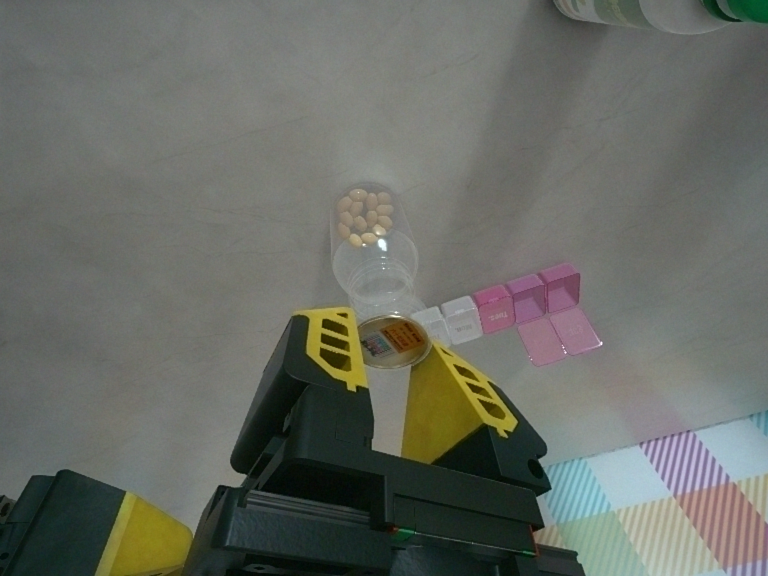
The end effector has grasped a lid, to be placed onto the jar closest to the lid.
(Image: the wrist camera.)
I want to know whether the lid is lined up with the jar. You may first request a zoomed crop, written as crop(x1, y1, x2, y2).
crop(320, 260, 460, 400)
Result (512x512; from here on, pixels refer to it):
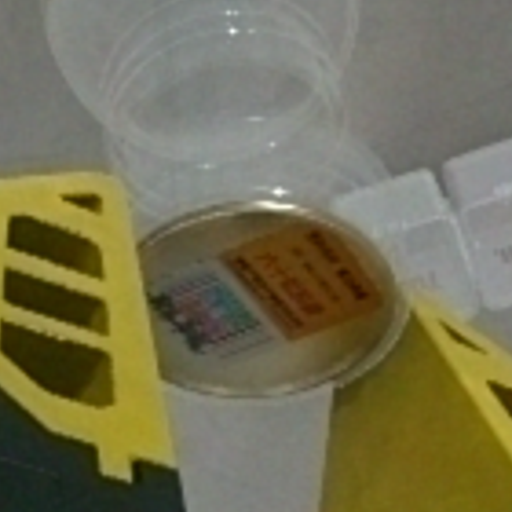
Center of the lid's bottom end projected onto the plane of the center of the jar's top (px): [231, 141]
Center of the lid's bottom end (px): [248, 221]
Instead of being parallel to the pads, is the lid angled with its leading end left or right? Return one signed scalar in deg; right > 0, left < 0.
-1.4
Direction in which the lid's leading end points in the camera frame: [-0.03, -0.64, 0.77]
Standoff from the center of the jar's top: 1.58 cm
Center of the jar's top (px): [232, 150]
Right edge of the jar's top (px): [350, 126]
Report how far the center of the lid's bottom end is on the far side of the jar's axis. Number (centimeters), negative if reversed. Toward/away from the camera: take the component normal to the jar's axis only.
-0.16
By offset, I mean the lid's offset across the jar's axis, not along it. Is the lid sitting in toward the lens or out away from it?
in
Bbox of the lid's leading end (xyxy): [97, 106, 398, 321]
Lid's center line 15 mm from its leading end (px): [253, 310]
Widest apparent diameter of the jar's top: 240 px
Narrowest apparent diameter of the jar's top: 176 px
